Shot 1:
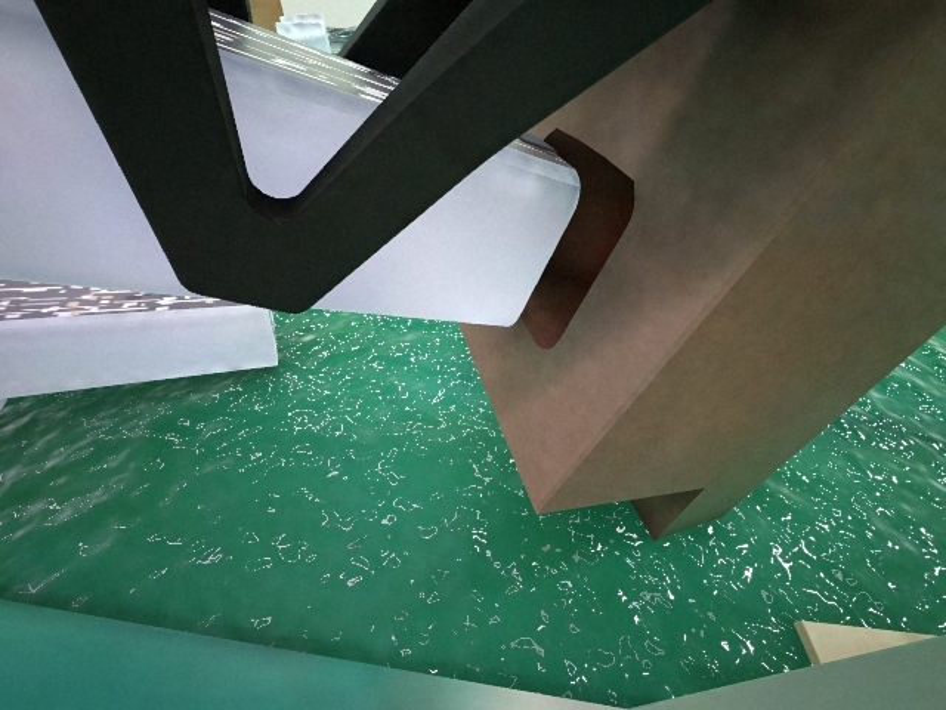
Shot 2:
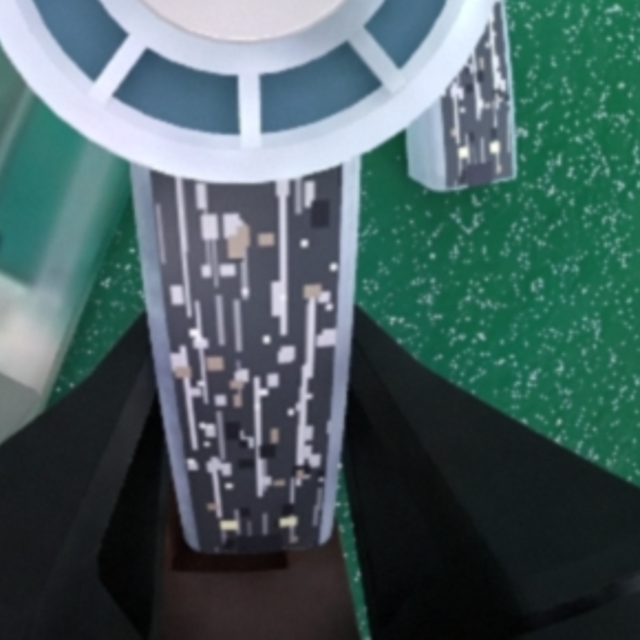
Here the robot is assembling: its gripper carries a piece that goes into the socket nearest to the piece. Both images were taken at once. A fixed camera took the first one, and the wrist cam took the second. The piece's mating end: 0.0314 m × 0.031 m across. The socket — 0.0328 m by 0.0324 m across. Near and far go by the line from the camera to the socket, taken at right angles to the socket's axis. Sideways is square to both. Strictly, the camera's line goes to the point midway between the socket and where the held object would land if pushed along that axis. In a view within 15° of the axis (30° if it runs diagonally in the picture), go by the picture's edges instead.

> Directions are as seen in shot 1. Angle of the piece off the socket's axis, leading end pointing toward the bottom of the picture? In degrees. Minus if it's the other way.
1
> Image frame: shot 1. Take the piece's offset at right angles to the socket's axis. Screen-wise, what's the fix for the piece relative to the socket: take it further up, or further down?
Take it further down on the screen.
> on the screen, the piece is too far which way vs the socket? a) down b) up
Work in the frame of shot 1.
b
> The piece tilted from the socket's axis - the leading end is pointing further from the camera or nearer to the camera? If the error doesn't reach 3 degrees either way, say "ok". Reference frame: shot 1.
ok
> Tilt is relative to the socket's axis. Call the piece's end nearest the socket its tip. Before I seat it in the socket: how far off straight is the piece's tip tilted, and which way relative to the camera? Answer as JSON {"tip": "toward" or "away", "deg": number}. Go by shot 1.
{"tip": "away", "deg": 2}
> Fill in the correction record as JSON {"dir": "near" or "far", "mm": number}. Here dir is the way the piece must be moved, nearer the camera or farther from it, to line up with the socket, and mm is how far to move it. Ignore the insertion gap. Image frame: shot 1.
{"dir": "near", "mm": 7}
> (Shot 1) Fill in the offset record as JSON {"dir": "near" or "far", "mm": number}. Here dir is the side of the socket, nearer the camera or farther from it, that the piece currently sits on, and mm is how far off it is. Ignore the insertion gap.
{"dir": "far", "mm": 7}
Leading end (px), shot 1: [511, 225]
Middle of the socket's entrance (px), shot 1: [548, 238]
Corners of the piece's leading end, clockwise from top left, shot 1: [513, 117], [593, 177], [509, 337], [462, 254]
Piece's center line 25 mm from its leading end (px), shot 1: [385, 196]
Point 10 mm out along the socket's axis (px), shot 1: [501, 229]
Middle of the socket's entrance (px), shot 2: [226, 516]
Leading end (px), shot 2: [256, 499]
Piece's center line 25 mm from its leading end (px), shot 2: [253, 427]
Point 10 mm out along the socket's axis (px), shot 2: [225, 490]
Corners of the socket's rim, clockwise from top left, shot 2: [160, 466], [291, 464], [306, 568], [148, 571]
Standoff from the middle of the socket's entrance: 0.005 m
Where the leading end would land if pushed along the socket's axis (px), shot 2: [256, 510]
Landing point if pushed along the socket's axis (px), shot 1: [530, 229]
